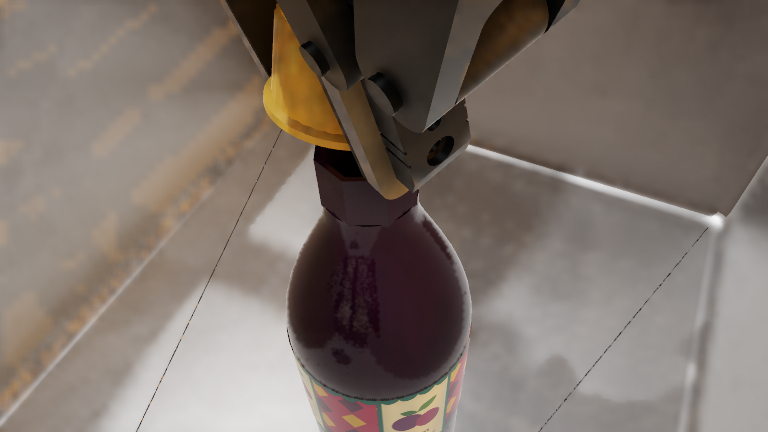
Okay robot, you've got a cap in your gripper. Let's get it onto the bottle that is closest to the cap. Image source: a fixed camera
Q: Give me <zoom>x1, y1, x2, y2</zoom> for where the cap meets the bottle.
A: <zoom>230, 0, 540, 310</zoom>
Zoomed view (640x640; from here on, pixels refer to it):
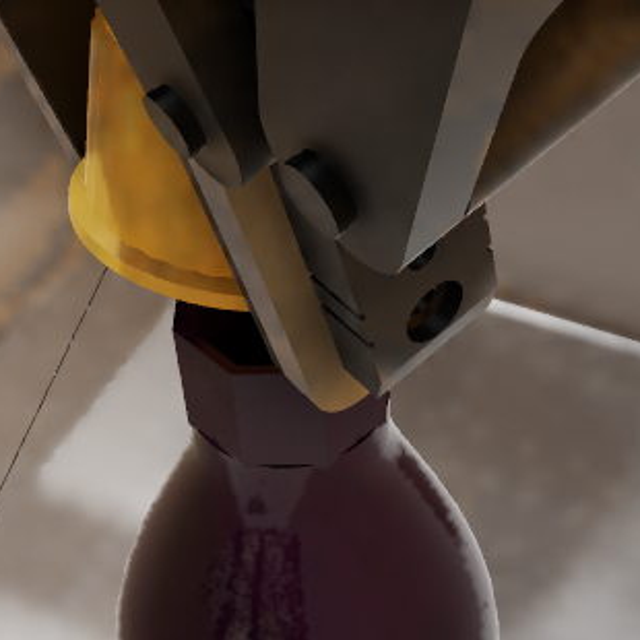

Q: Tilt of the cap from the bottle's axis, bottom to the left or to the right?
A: left

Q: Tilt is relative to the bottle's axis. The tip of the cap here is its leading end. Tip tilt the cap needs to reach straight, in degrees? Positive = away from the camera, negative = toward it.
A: +7°

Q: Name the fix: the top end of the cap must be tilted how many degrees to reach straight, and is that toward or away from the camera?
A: 7 degrees toward the camera

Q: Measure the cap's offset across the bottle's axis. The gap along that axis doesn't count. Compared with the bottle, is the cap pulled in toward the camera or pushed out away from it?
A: Pulled in

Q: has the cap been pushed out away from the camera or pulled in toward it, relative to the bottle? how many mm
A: pulled in toward the camera, 3.9 mm
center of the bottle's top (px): (280, 297)
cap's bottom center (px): (231, 216)
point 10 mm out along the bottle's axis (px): (275, 229)

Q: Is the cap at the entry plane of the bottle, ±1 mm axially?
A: no
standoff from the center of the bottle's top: 15.5 mm
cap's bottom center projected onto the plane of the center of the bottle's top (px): (243, 324)
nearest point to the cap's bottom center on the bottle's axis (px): (272, 189)
